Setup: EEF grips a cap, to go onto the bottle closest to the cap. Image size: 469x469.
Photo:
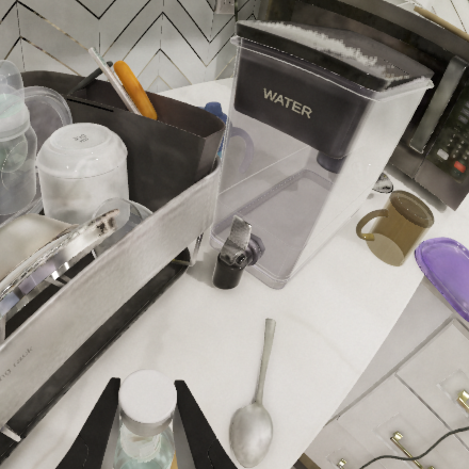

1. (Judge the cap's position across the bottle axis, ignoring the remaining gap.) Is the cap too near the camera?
No
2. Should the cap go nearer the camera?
Yes
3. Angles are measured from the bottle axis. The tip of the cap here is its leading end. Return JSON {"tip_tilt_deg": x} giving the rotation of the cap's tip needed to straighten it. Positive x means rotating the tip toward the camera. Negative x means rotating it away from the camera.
{"tip_tilt_deg": 4}
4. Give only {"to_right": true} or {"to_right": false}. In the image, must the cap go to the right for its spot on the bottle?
{"to_right": false}
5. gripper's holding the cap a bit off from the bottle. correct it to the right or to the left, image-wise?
to the left
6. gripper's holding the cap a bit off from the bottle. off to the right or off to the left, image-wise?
to the right
